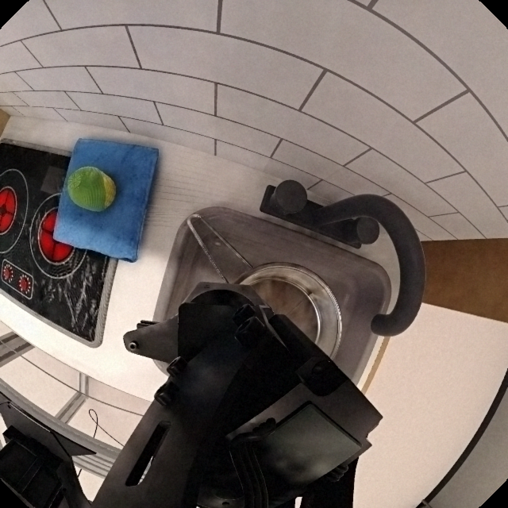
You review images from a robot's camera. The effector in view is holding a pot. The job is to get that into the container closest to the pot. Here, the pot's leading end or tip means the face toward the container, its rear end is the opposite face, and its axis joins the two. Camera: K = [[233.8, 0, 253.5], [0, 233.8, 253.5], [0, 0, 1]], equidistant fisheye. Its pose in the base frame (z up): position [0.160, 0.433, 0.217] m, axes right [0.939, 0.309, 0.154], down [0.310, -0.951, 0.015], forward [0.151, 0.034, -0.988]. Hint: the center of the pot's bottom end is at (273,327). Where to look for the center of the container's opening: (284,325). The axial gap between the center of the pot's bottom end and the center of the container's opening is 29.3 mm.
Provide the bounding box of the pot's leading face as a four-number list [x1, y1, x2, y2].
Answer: [222, 277, 320, 376]
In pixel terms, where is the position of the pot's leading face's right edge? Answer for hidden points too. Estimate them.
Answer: (320,322)
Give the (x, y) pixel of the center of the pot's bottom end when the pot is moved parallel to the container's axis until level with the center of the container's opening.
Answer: (266,317)
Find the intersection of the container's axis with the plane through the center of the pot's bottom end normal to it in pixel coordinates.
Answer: (293,335)
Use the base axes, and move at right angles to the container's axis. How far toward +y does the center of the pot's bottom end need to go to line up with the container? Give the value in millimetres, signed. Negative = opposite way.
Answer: -3.1
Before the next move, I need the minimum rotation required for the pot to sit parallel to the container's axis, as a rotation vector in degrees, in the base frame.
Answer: [17, 4, 0]
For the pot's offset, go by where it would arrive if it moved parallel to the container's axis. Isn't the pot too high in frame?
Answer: Yes
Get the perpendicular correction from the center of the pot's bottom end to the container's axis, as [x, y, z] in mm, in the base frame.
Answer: [19.9, -3.1, 0.0]
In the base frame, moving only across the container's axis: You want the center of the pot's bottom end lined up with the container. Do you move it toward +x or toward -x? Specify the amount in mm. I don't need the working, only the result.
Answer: +x, 19.9 mm
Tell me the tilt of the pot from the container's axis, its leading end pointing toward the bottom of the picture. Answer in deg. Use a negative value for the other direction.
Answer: 17
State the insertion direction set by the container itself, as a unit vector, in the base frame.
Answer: [0.00, 0.00, -1.00]
